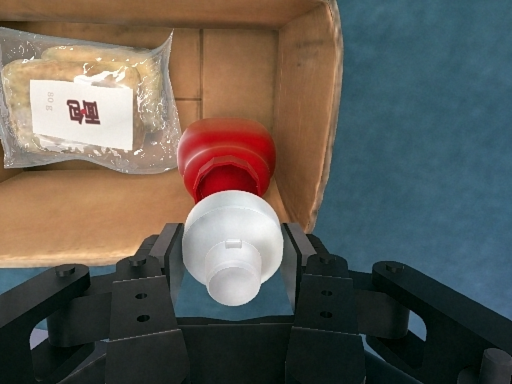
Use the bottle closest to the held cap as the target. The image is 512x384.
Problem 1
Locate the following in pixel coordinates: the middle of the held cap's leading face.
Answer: (232, 232)

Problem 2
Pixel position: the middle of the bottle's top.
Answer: (227, 194)

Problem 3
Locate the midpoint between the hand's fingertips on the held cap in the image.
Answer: (233, 250)

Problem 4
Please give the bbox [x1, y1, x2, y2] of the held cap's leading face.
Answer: [184, 189, 279, 270]

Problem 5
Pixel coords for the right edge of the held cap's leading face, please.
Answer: (280, 231)

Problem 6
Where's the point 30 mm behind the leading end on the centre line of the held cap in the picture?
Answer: (233, 276)

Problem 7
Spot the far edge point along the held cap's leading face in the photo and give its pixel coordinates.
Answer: (233, 270)

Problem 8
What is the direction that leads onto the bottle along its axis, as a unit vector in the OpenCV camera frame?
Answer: [-0.07, -0.34, 0.94]

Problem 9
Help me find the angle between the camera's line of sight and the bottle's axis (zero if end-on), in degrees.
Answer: 20 deg

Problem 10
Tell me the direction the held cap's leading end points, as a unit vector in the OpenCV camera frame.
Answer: [-0.06, -0.45, 0.89]

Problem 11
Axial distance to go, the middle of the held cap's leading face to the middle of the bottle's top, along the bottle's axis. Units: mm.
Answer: 34.7 mm

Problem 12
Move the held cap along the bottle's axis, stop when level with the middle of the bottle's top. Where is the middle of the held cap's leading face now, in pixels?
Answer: (231, 203)

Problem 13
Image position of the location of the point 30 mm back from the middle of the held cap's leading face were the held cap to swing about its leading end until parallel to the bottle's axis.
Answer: (234, 268)

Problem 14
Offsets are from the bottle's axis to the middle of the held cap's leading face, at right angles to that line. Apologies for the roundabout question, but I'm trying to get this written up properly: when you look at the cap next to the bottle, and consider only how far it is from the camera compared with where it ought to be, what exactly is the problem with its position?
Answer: It's too far from the camera

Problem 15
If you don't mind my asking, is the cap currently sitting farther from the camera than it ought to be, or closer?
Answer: farther

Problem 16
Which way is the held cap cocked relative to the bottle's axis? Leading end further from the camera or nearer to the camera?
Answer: nearer

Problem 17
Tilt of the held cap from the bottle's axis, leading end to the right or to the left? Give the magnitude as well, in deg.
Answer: right, 1 deg
